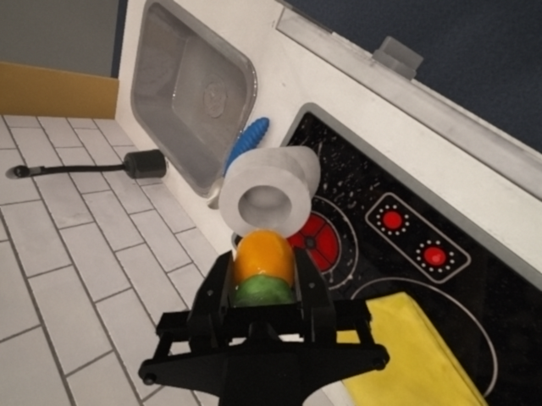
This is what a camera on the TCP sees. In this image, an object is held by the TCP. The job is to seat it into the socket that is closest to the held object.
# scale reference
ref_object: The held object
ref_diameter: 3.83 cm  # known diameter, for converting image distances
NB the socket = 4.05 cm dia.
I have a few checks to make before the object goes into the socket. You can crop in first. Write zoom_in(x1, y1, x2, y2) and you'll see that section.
zoom_in(170, 140, 380, 350)
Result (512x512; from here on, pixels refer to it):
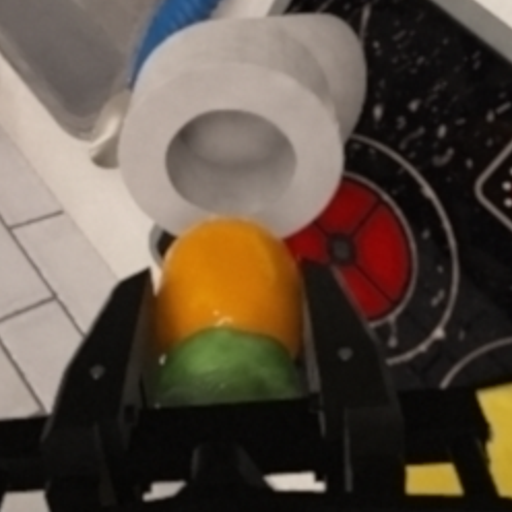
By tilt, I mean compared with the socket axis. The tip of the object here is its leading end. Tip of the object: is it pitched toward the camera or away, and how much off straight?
Toward, 8.0°
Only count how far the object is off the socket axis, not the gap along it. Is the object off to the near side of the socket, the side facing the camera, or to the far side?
far
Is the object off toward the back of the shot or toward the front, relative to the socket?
Toward the back
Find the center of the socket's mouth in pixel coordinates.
[230, 165]
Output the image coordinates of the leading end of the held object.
[230, 249]
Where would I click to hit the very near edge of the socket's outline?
[232, 107]
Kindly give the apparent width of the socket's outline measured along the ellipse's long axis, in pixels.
132
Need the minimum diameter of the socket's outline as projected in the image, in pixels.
106
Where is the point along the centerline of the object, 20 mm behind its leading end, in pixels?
[229, 309]
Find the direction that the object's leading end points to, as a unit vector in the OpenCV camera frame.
[-0.01, -0.67, 0.74]
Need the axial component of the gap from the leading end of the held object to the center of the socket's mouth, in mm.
27.5
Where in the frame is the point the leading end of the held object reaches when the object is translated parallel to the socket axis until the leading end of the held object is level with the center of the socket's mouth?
[232, 191]
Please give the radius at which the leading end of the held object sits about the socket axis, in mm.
10.1
